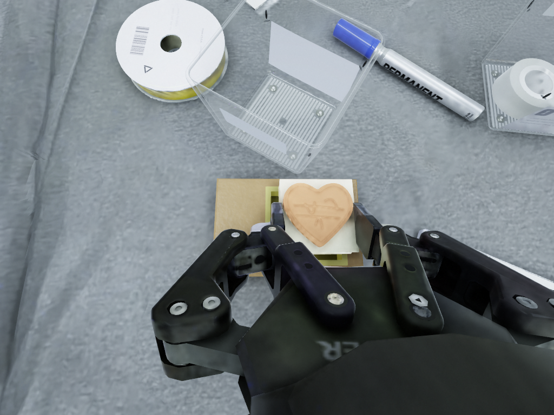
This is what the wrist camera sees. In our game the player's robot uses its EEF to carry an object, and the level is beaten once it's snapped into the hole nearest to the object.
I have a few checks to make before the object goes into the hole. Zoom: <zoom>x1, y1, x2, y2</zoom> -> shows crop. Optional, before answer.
<zoom>210, 150, 390, 330</zoom>
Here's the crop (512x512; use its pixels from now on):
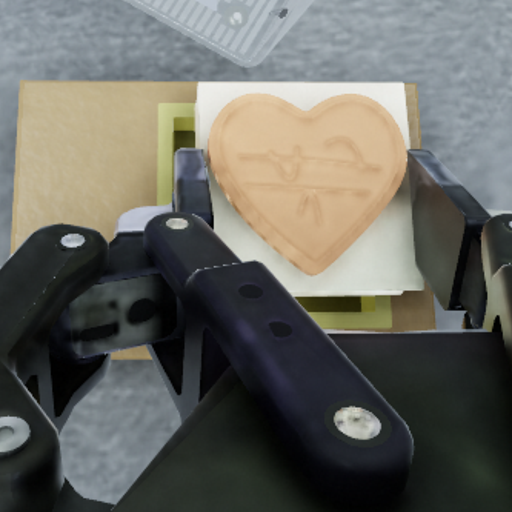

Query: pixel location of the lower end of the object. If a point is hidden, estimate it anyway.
[293, 197]

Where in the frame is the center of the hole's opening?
[271, 211]

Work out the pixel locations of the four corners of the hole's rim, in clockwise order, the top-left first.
[172, 117], [364, 118], [375, 312], [172, 312]

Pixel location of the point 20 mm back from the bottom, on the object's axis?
[309, 180]

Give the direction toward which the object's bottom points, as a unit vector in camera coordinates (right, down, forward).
[-0.04, 0.26, 0.97]

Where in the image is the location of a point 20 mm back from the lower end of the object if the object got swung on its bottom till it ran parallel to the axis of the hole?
[308, 183]

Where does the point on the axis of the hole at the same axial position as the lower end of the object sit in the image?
[272, 210]

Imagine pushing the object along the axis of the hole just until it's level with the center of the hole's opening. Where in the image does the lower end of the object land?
[292, 198]

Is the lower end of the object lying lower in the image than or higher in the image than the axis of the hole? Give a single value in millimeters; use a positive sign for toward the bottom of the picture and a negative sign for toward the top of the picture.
-3.5

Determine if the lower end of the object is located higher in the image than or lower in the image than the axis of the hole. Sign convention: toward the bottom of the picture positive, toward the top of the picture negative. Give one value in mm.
-3.5

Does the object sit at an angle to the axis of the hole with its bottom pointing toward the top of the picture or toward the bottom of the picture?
Down

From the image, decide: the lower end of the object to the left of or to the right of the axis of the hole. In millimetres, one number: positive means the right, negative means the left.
5.7
